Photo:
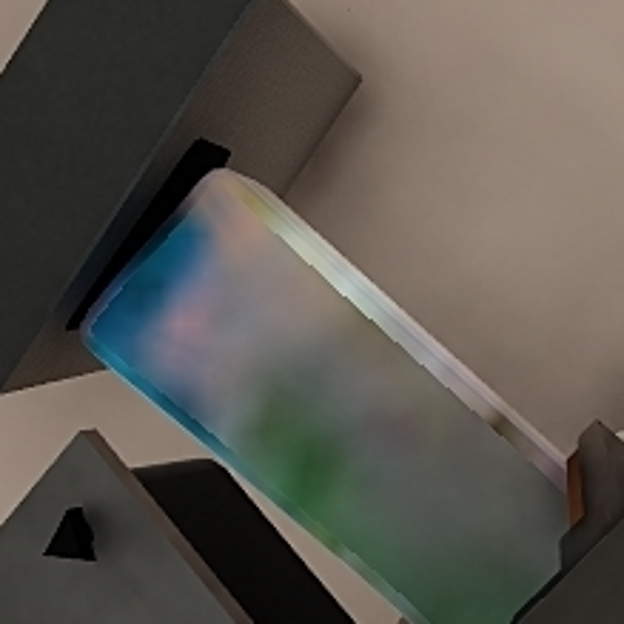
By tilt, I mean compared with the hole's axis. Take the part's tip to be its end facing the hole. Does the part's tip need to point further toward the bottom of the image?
Yes
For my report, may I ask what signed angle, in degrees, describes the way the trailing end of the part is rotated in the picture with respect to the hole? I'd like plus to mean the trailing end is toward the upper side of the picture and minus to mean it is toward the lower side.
-6°
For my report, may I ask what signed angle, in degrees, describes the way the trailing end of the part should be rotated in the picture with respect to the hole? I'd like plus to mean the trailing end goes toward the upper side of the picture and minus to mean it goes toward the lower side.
+6°
